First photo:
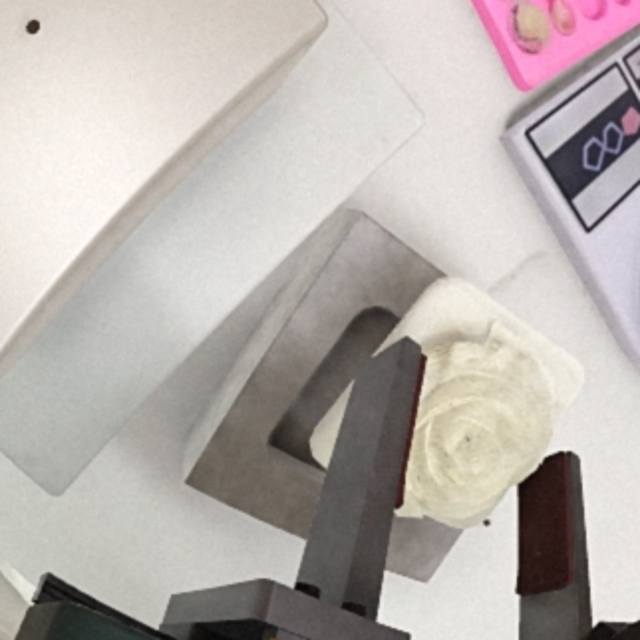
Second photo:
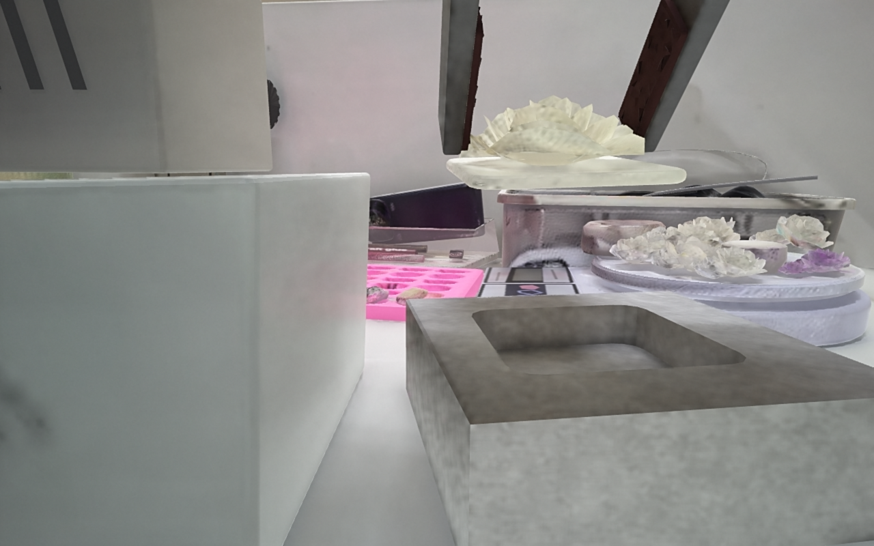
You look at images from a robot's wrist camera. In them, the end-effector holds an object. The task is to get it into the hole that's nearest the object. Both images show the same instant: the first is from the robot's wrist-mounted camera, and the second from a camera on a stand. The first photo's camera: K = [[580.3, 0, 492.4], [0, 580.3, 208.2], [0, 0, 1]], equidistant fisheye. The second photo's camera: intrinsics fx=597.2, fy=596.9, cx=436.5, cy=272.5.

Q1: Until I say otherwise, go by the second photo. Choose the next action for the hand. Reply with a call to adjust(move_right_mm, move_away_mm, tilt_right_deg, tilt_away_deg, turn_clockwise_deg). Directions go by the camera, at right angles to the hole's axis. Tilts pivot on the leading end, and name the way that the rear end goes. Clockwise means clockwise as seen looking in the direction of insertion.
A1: adjust(13.8, -14.1, 0, 5, -1)
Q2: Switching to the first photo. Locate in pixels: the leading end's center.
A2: (455, 409)
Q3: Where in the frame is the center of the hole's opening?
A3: (385, 416)
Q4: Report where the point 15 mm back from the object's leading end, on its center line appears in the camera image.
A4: (476, 431)
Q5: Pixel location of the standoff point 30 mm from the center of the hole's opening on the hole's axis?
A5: (418, 450)
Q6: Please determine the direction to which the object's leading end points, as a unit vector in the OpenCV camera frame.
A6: [-0.43, -0.09, 0.90]
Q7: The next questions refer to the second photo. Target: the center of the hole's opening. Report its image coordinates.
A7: (587, 332)
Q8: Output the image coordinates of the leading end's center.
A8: (548, 175)
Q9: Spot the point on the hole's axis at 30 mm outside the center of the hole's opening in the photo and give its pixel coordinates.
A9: (592, 233)
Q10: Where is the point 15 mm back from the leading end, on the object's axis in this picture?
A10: (550, 126)
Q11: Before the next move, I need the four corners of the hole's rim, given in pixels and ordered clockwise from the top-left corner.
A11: (459, 310), (634, 304), (762, 363), (515, 376)
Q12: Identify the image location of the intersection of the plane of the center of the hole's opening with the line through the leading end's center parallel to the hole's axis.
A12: (543, 318)
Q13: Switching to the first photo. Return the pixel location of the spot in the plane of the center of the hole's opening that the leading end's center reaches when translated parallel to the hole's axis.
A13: (396, 364)
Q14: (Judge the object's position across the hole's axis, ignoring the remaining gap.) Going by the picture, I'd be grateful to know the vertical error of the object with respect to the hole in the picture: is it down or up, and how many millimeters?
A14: Up, 19.0 mm
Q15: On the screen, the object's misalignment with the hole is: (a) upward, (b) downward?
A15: (a) upward
